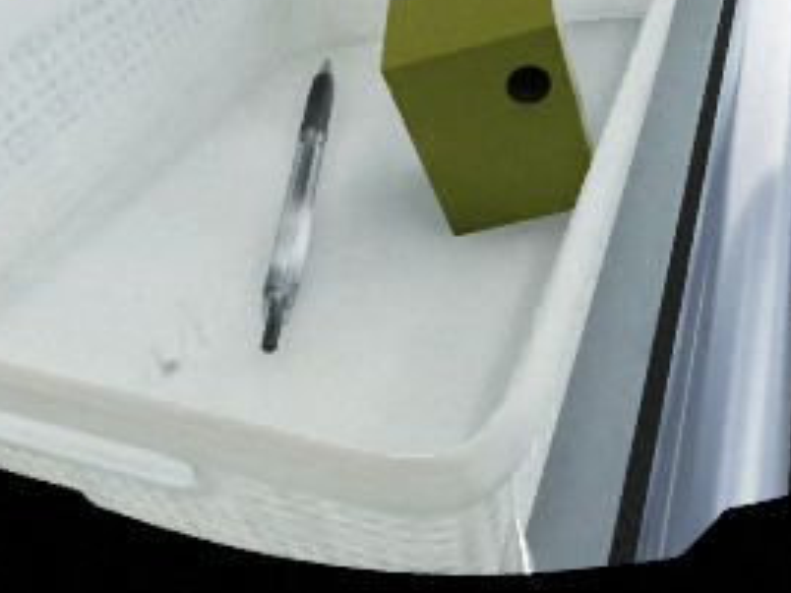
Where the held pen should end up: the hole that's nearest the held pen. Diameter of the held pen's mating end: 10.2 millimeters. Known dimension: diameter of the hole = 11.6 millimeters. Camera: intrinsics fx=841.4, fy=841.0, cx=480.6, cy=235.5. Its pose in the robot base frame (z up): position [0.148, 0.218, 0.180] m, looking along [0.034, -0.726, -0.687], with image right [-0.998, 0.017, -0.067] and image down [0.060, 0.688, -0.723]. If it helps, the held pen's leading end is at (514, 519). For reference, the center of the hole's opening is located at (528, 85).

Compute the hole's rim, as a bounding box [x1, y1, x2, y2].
[505, 65, 551, 104]
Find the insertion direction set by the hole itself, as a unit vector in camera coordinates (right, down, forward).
[-0.02, -0.69, 0.73]
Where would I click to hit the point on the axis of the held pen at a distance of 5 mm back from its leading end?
(515, 549)
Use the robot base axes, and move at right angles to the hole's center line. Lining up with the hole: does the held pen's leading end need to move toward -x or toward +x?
-x
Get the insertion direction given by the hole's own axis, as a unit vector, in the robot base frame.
[0.00, -1.00, 0.00]
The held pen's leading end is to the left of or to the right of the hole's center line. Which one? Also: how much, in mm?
9 mm left
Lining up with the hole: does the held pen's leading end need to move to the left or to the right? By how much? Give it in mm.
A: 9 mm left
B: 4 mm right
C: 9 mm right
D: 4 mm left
C
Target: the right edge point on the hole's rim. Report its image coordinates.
(551, 83)
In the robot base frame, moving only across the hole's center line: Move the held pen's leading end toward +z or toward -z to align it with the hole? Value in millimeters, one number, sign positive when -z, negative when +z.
-6
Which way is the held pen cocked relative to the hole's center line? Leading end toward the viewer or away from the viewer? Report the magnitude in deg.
Hard to tell from this view: somewhere between 17.0 deg toward and 14.0 deg away. A closer look or another angle would help.
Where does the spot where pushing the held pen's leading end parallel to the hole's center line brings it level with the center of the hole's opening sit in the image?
(493, 107)
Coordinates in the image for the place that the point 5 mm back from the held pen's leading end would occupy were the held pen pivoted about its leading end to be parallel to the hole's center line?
(515, 549)
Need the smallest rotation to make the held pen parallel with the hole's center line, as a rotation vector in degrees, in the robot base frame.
[0, 0, 0]
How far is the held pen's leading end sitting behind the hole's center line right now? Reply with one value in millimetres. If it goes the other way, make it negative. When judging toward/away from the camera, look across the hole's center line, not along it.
+6
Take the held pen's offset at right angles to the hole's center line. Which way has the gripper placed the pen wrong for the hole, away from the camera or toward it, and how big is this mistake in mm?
Away from the camera, 6 mm.
